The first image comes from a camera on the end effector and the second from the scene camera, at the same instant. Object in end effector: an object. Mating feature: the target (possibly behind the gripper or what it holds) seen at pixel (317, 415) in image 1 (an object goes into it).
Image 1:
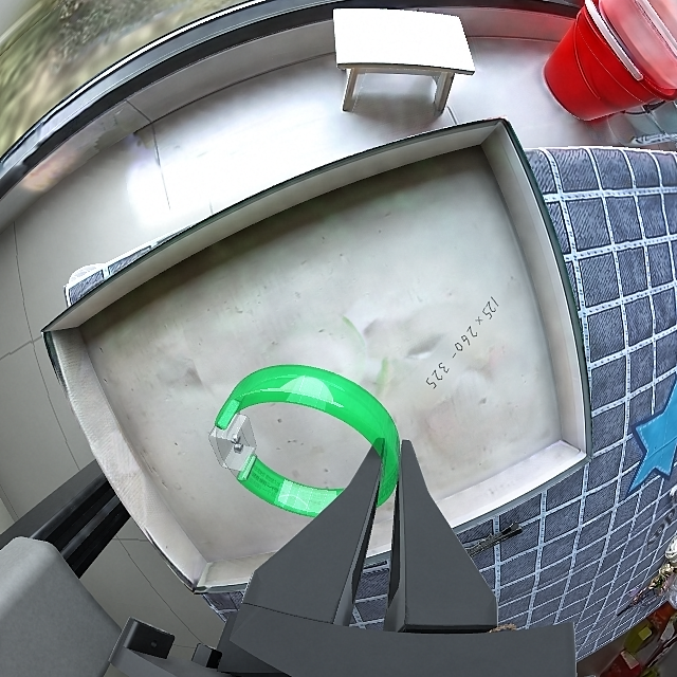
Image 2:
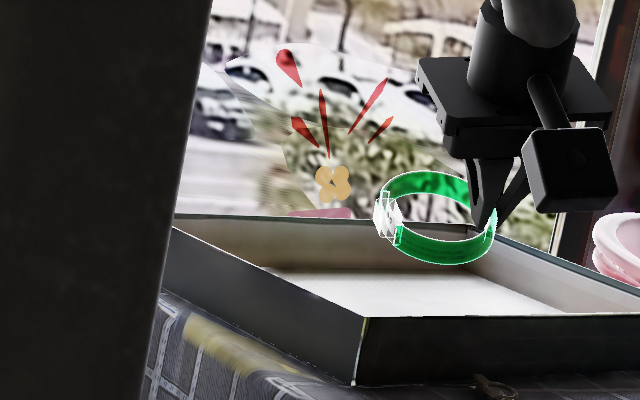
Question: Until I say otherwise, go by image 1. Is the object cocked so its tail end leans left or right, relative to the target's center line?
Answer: Left

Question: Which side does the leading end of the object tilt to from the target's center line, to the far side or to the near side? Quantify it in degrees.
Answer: Near side, 25°

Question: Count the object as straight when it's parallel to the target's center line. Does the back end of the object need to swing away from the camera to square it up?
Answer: No

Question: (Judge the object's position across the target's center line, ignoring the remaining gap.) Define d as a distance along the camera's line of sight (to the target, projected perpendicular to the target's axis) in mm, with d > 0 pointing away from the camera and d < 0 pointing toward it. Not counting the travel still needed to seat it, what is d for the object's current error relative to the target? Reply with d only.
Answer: 2.2

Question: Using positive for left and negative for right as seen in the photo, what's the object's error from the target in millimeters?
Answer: +1.1 mm
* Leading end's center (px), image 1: (310, 441)
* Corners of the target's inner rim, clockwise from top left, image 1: (41, 331), (503, 119), (593, 457), (194, 592)
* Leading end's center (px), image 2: (434, 226)
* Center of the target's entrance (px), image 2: (427, 263)
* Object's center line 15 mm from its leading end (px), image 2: (438, 206)
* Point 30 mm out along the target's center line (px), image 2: (437, 216)
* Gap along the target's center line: 24.2 mm
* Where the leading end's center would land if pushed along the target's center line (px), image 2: (426, 264)
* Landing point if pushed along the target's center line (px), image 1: (314, 418)

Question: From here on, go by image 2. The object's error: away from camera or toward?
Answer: Toward the camera.

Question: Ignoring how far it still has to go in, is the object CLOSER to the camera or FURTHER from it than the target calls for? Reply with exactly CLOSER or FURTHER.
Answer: CLOSER

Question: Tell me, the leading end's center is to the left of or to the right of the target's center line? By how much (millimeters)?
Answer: Left, 0.6 mm

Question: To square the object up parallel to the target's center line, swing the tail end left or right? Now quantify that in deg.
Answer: 0°
